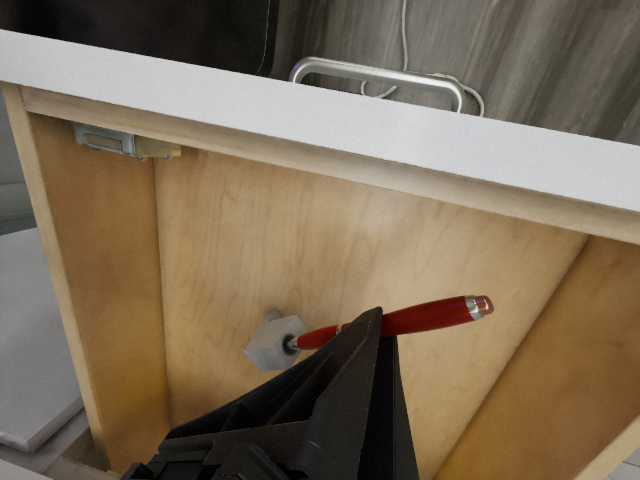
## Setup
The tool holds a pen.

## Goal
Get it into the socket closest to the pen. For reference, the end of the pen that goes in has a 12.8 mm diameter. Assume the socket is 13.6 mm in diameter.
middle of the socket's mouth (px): (290, 344)
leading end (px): (288, 345)
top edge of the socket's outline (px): (289, 335)
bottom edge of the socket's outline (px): (290, 354)
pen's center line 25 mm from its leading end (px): (311, 340)
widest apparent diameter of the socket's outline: 19 px
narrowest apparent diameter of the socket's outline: 14 px
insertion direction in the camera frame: [-0.71, 0.36, 0.61]
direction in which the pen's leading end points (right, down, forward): [-0.71, 0.38, 0.59]
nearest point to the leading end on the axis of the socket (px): (293, 344)
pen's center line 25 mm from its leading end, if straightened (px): (311, 341)
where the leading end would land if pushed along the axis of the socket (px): (285, 345)

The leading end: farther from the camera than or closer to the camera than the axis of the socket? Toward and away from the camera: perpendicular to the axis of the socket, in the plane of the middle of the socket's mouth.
closer

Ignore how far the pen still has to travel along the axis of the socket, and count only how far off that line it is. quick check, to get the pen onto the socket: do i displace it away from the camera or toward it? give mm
away from the camera, 4.4 mm

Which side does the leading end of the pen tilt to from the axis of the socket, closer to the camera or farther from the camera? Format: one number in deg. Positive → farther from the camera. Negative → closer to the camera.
0

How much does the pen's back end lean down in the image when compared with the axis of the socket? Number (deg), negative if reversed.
-2

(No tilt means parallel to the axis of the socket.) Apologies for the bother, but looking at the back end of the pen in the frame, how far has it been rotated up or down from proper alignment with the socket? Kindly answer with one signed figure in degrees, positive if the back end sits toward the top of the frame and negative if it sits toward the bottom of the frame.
+2°
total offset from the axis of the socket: 4.4 mm
